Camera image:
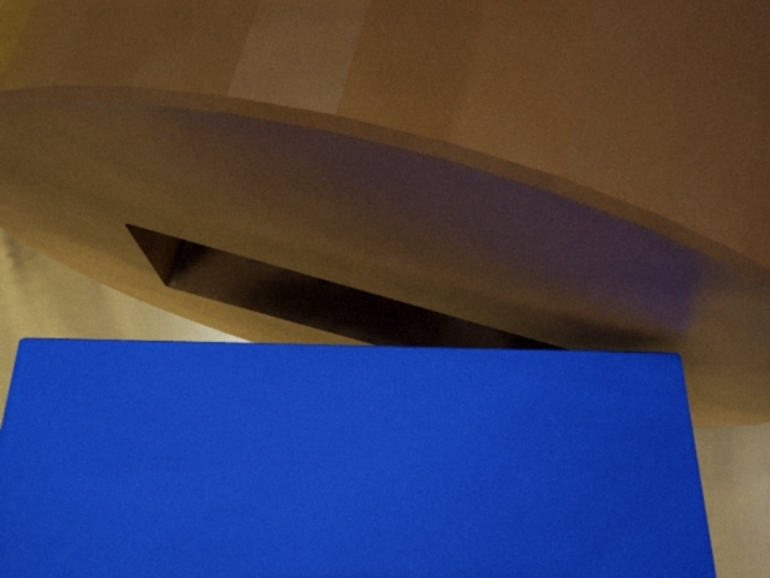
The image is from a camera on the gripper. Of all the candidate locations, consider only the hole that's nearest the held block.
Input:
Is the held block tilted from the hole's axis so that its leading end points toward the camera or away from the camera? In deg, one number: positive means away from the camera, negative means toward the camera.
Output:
8
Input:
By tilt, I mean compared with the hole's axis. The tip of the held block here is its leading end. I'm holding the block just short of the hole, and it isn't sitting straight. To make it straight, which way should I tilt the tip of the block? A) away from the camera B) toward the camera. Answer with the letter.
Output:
B
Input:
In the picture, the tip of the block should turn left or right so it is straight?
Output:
right
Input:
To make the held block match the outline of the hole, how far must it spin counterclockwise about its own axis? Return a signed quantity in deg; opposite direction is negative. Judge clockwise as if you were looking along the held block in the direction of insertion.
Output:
-6
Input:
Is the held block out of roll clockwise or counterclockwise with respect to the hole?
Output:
Counterclockwise
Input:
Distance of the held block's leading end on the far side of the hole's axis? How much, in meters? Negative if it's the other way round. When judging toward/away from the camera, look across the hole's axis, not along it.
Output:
-0.014
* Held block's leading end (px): x=355, y=385
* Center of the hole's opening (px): x=377, y=324
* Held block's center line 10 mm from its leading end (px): x=353, y=474
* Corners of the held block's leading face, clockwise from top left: x=15, y=336, x=684, y=352, x=581, y=418, x=115, y=410
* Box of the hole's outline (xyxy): [123, 222, 651, 394]
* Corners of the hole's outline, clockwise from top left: x=123, y=222, x=651, y=373, x=550, y=394, x=165, y=286
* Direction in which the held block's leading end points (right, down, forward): [0.00, -0.93, 0.38]
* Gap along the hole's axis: 0.010 m
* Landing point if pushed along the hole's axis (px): x=377, y=300
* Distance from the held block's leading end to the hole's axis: 0.014 m
